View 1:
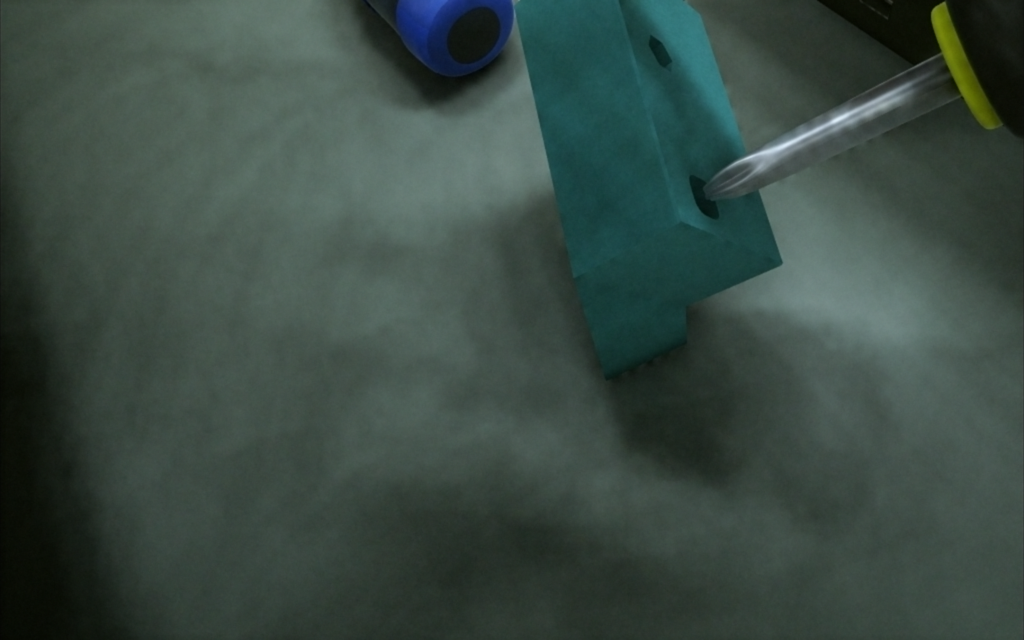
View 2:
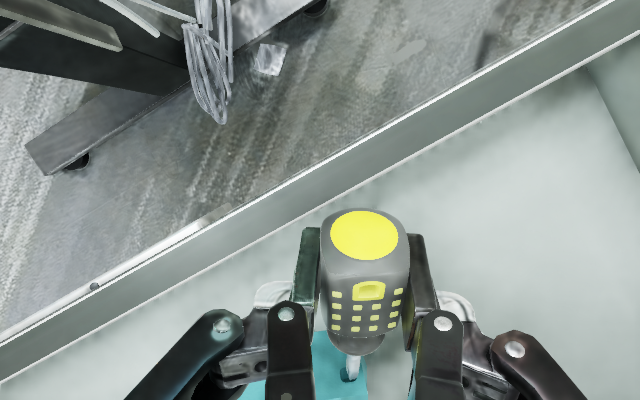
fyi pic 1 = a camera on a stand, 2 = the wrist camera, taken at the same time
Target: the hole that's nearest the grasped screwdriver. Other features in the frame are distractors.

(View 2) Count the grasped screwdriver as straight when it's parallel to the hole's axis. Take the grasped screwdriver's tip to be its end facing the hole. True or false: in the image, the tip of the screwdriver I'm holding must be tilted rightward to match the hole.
True
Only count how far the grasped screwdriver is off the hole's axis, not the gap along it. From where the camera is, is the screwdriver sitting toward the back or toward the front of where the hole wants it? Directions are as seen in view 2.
front
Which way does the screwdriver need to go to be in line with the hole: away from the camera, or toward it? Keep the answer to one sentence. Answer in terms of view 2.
It needs to go away from the camera.
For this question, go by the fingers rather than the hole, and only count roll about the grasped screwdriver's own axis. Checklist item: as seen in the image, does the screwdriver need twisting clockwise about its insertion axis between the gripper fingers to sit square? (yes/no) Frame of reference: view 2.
Yes
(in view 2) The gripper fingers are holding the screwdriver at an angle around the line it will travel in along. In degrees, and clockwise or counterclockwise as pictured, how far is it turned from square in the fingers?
17 degrees, counterclockwise
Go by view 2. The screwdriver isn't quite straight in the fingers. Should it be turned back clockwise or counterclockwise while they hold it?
It should be turned back clockwise, 17 degrees.
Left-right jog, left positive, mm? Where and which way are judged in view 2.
1.6 mm
